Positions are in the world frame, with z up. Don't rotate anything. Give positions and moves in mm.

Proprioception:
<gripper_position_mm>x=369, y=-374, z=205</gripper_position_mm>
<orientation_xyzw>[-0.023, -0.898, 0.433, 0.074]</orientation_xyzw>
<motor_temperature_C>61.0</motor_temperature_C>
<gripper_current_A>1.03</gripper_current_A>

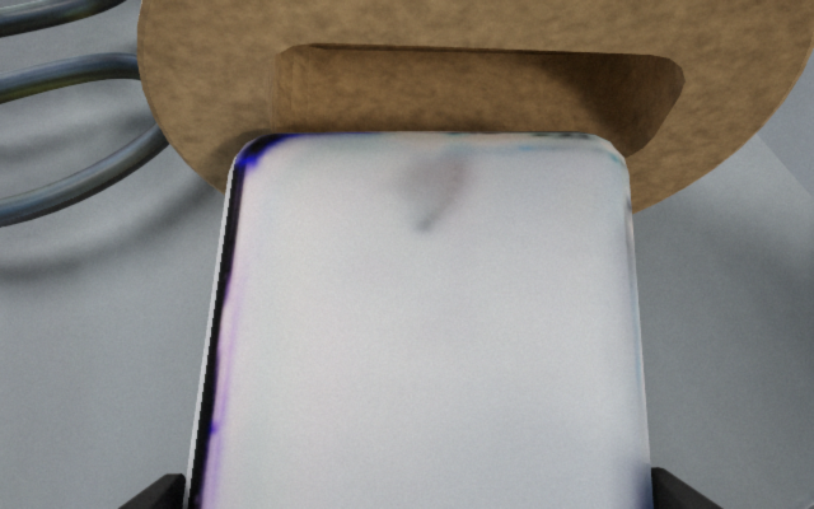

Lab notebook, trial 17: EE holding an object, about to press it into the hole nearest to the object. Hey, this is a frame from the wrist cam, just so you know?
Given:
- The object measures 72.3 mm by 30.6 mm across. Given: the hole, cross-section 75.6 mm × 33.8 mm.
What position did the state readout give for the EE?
x=369, y=-374, z=205
